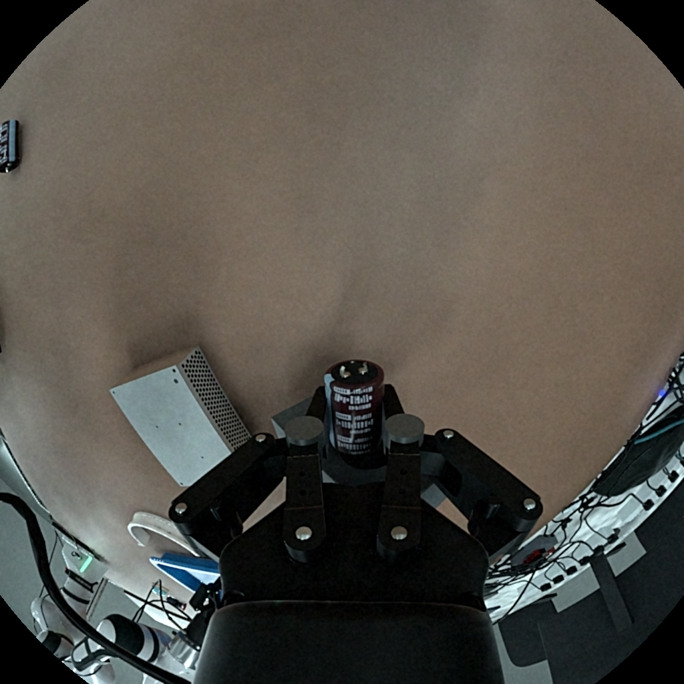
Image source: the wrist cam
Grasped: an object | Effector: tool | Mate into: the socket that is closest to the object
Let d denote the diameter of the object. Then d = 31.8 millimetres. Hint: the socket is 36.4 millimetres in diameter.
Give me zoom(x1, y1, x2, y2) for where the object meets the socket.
zoom(270, 330, 420, 480)
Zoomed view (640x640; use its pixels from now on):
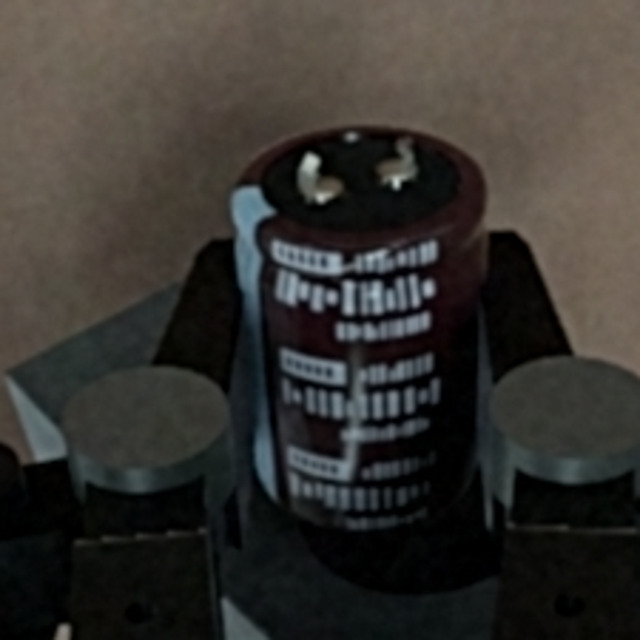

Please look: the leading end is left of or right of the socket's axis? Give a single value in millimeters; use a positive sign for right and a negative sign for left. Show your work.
Leading end at (368, 458), socket at (426, 499)
Gap along the axis ≈ 4.8 mm
Pushed straight in, it lands at (372, 482)
Its miss has a component of 50.1 px left
Scale that way ≈ 6.99 px/mm
Offset = 50.1 / 6.99 = 7.2 mm
Answer: -7.2

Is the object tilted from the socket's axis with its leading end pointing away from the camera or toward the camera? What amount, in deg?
0°

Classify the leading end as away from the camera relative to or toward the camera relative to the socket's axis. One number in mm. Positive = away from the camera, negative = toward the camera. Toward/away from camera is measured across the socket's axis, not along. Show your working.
Leading end at (368, 458), socket at (426, 499)
Gap along the axis ≈ 4.8 mm
Pushed straight in, it lands at (372, 482)
Its miss has a component of 25.3 px away from the camera
Scale that way ≈ 4.76 px/mm
Offset = 25.3 / 4.76 = 5.3 mm
Answer: 5.3

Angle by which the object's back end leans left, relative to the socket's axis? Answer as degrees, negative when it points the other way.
-6

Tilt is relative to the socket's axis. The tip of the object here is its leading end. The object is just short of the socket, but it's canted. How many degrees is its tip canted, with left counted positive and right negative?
+6°

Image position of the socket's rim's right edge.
(551, 475)

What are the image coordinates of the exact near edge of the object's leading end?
(379, 536)

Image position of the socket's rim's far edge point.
(410, 418)

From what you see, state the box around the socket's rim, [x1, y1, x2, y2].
[299, 415, 554, 595]

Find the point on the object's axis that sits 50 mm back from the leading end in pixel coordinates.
(359, 151)

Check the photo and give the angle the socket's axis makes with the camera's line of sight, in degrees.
45°

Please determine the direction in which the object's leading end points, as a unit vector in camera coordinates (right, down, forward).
[0.05, 0.92, 0.40]

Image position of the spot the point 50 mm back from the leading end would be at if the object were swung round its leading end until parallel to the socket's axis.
(313, 157)
